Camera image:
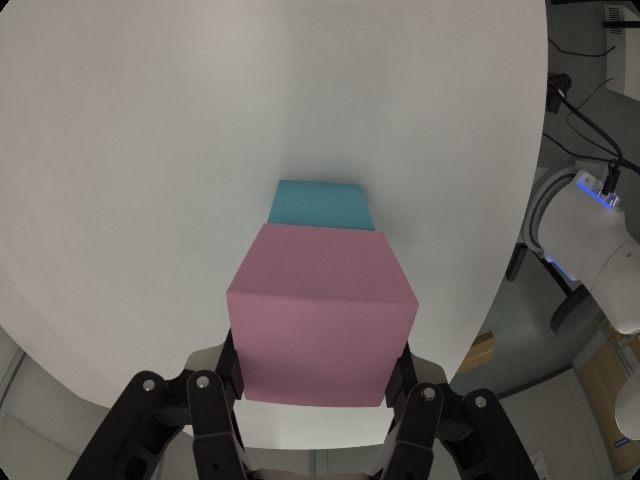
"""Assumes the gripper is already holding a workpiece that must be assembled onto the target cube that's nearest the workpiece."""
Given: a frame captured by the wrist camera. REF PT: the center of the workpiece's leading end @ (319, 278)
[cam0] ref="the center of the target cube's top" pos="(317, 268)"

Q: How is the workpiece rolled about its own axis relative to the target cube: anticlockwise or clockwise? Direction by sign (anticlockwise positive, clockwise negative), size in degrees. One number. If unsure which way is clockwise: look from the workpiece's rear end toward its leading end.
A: 0
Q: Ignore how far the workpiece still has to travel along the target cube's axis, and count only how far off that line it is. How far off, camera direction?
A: 6.4 mm too close to the camera.
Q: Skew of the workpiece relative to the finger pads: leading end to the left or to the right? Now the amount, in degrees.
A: left, 1°
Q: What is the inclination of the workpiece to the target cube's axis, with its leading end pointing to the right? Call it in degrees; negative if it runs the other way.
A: 1
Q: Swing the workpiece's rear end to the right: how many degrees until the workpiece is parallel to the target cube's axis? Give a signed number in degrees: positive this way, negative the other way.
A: 1
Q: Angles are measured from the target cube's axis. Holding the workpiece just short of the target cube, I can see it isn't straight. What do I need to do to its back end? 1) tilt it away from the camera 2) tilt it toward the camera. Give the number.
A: 1
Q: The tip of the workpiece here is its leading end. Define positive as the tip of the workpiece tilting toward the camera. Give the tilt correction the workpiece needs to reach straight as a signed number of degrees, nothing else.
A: 12
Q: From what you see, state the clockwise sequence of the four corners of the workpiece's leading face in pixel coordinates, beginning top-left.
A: (263, 222), (383, 230), (365, 322), (265, 316)
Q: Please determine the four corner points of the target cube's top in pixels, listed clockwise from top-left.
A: (265, 223), (376, 229), (358, 302), (270, 298)
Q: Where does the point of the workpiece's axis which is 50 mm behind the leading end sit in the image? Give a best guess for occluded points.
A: (317, 345)
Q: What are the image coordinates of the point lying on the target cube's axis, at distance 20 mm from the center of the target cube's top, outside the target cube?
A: (318, 292)
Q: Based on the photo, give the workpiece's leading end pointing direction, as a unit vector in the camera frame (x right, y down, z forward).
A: [0.01, -0.41, 0.91]
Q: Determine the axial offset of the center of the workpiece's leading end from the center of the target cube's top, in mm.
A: 15.6 mm
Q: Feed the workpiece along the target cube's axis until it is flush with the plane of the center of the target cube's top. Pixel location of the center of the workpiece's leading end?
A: (319, 260)
